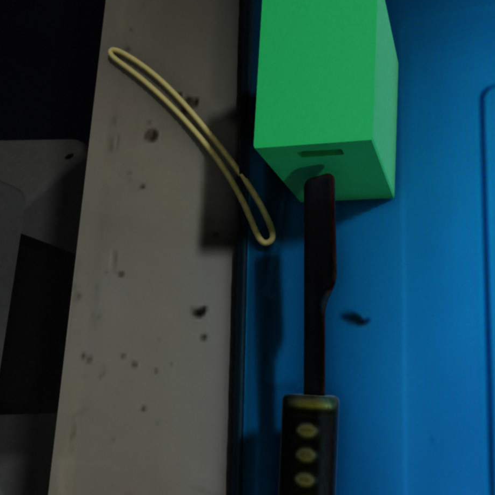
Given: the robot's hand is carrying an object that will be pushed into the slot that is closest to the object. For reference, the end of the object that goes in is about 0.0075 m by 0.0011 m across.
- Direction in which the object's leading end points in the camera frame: [0.04, -1.00, 0.06]

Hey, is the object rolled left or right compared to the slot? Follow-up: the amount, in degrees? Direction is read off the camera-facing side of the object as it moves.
2.9° left
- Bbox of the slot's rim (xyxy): [297, 149, 343, 157]
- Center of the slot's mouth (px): (320, 153)
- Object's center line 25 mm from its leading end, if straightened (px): (314, 296)

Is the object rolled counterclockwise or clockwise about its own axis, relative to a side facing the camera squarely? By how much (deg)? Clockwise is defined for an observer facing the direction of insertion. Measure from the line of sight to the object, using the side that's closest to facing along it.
18.7° counterclockwise
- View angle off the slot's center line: 66.0°
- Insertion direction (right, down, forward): [0.04, -0.99, 0.11]

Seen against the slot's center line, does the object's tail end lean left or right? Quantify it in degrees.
0.4° right

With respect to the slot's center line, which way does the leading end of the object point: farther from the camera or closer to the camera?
Closer

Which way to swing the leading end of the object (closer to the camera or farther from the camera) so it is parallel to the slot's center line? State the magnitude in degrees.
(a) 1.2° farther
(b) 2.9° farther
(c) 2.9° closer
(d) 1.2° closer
b
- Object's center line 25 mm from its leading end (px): (315, 297)
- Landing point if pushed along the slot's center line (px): (321, 157)

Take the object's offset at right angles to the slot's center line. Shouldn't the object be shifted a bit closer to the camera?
Yes
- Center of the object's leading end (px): (320, 174)
